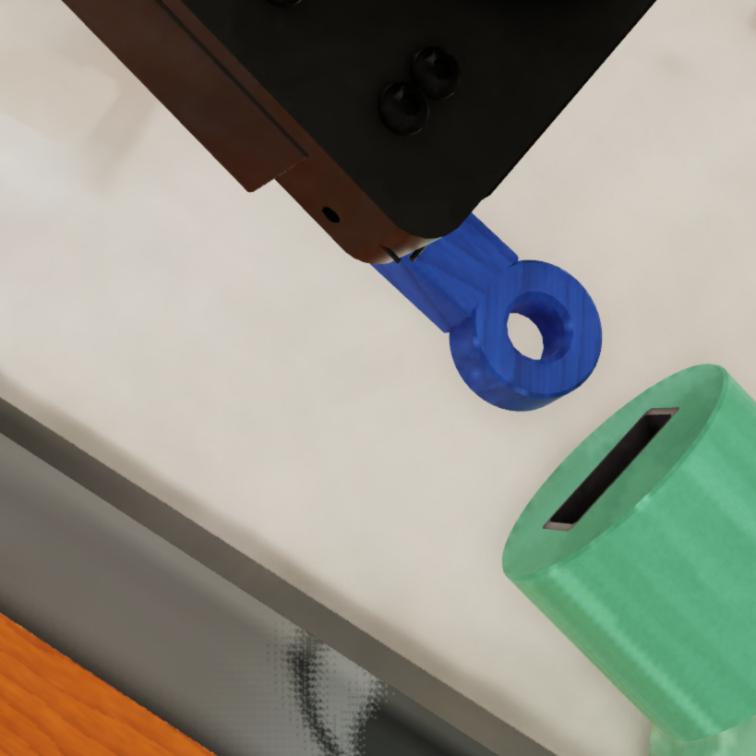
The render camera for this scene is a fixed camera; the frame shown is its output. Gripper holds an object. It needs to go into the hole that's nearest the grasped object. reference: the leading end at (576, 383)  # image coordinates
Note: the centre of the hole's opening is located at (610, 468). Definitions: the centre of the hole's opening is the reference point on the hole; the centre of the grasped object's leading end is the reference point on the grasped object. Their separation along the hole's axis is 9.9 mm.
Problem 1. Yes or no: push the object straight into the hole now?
No. Swing the object's tail end 3 degrees right and 5 degrees closer to the camera, pivoting on its leading end. Turn it 12 degrees clockwise, as seen from its tail end. Move the object 5.3 mm left and 12.7 mm closer to the camera. Then push it straight in.

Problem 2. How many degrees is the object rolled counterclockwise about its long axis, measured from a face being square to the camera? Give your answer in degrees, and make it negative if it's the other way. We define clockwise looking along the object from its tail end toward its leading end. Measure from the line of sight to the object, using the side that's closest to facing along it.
27

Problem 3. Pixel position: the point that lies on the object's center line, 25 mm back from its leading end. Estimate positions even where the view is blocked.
(459, 274)

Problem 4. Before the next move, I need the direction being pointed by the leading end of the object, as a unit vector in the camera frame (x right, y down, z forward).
[0.73, 0.67, 0.09]

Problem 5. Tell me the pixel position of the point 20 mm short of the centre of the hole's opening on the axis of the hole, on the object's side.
(520, 375)

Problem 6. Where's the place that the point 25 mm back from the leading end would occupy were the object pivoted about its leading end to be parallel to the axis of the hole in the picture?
(466, 269)

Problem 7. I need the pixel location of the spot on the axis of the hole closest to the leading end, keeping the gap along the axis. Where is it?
(565, 422)

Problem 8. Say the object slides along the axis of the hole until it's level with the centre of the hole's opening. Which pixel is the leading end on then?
(619, 428)
